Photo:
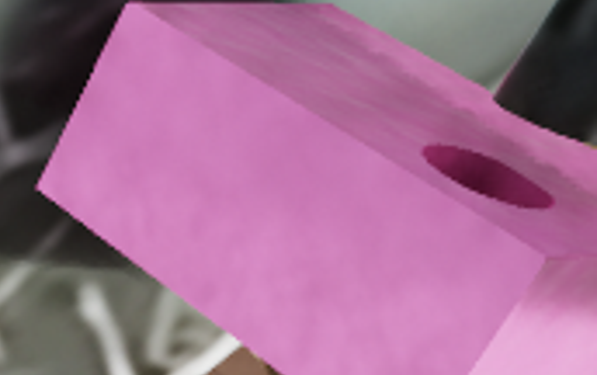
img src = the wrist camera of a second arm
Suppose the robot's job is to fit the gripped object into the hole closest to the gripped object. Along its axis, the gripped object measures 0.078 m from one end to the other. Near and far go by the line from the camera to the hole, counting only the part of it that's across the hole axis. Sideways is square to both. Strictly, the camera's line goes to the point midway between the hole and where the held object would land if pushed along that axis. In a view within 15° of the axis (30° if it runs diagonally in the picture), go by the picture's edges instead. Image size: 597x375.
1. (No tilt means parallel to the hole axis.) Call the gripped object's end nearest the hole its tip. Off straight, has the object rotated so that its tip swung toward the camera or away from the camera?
Toward the camera
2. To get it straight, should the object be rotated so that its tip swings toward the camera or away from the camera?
Away from the camera
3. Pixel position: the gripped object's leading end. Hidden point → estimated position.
[549, 122]
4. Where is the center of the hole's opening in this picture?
[487, 176]
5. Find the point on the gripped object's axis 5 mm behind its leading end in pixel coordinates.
[570, 92]
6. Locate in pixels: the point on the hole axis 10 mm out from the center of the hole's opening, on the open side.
[524, 118]
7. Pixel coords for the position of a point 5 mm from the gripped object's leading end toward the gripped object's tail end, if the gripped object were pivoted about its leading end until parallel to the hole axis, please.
[569, 92]
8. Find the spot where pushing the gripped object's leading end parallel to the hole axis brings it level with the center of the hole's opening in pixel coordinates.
[509, 184]
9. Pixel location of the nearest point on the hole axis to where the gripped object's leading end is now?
[527, 114]
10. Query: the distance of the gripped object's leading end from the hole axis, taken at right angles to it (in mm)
3.1
